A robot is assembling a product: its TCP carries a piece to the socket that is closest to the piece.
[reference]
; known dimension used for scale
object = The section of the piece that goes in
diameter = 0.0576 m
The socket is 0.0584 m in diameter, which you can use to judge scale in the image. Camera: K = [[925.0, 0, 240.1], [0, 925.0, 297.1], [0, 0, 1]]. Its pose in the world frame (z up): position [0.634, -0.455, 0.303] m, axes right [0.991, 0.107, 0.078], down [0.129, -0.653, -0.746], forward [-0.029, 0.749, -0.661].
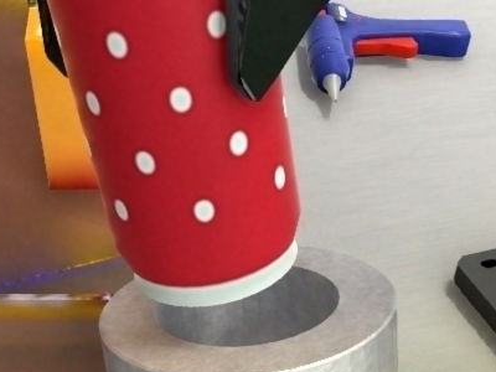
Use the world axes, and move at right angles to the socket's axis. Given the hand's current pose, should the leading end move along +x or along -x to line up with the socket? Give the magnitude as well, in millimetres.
8.4 mm +x

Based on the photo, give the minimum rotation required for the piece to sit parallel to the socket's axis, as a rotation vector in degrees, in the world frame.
[-7, 3, -2]

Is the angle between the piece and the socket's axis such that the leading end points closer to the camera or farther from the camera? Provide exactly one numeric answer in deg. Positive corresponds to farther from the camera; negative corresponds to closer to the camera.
7

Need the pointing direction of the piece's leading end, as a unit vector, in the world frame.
[0.26, -0.13, -0.96]

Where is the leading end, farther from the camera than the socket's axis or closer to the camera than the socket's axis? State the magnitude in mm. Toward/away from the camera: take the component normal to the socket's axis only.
2.8 mm farther

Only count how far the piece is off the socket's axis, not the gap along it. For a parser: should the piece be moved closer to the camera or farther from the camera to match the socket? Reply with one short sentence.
It should be moved closer to the camera.

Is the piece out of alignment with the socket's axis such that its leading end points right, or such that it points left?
Right
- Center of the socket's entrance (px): (246, 301)
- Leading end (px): (215, 260)
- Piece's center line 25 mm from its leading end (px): (200, 188)
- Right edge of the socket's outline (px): (339, 291)
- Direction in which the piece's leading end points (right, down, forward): [0.17, 0.83, 0.53]
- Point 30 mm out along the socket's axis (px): (237, 212)
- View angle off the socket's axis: 64 degrees
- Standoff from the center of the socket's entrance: 14.0 mm
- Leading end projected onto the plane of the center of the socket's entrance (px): (220, 300)
